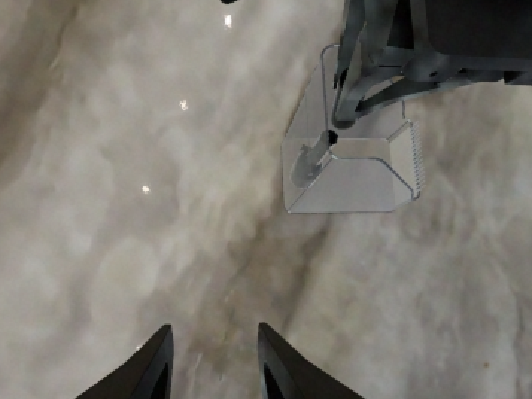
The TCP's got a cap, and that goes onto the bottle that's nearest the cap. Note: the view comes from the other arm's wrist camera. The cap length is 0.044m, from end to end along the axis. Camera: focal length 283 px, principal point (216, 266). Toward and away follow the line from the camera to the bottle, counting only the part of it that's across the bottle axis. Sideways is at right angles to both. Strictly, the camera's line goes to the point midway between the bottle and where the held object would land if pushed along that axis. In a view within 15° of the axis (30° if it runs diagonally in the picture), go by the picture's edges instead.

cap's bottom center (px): (344, 116)
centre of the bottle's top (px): (329, 137)
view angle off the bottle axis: 37°
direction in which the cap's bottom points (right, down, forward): [0.29, 0.04, 0.95]
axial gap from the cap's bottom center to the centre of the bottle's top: 24.6 mm
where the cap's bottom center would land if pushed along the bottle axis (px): (331, 134)

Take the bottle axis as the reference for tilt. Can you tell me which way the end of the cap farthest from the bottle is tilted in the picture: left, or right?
Left

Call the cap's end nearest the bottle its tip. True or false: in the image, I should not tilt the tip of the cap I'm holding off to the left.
False

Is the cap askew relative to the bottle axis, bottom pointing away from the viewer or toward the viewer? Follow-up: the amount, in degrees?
away, 14°

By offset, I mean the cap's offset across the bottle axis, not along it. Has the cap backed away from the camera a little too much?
Yes
